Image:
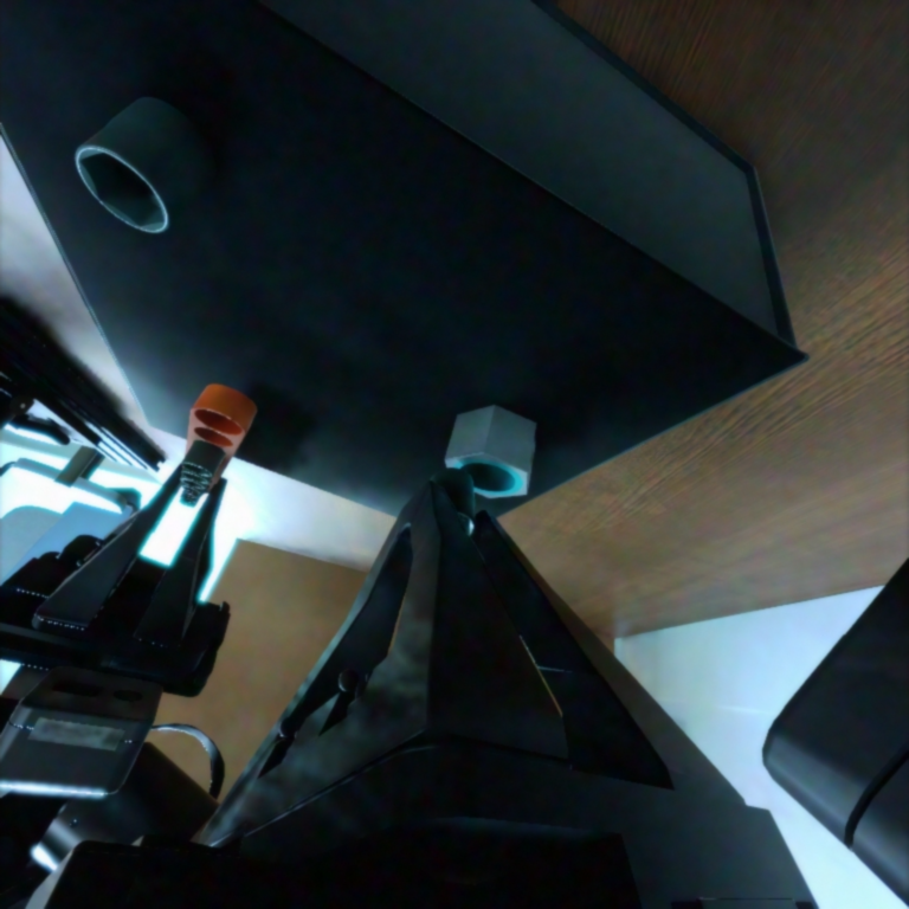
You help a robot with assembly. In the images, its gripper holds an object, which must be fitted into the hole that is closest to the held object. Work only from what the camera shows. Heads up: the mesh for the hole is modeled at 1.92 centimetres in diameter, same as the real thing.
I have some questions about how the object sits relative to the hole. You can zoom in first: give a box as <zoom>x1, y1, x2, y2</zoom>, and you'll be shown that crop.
<zoom>340, 380, 560, 600</zoom>
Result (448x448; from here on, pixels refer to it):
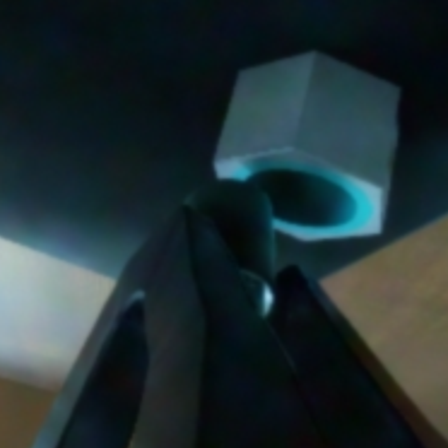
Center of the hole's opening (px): [299, 199]
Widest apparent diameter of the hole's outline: 118 px
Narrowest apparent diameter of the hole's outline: 54 px
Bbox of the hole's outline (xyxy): [242, 169, 358, 227]
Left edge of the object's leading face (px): [182, 206]
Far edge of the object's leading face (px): [224, 245]
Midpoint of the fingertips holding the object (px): [218, 273]
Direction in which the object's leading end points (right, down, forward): [-0.02, -0.59, 0.81]
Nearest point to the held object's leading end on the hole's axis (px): [291, 236]
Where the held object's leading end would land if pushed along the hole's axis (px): [236, 175]
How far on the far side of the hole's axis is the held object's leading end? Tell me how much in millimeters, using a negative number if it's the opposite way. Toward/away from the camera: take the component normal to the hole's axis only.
-3
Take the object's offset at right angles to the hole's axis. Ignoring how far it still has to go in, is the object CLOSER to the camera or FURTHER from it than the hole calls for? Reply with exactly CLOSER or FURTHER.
CLOSER
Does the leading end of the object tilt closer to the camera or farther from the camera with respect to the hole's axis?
Farther
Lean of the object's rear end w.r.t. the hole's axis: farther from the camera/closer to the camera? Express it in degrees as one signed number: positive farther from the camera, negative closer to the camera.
-26
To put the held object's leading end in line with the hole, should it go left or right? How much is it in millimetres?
11 mm right
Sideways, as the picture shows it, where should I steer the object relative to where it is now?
Further right
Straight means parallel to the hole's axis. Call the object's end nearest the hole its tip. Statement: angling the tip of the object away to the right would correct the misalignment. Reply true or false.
true
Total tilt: 28°
